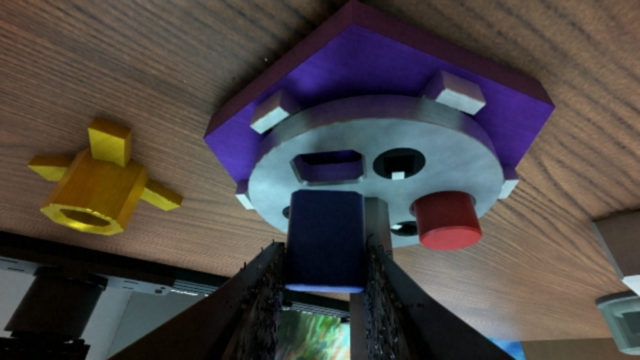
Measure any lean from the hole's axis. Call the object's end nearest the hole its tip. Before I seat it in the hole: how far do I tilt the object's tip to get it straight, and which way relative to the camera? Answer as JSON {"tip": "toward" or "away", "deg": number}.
{"tip": "away", "deg": 9}

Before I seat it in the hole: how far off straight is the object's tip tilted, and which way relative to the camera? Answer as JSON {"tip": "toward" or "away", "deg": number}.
{"tip": "toward", "deg": 9}

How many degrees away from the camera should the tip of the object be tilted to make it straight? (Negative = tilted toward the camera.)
9°

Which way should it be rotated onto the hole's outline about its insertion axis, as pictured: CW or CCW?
CCW
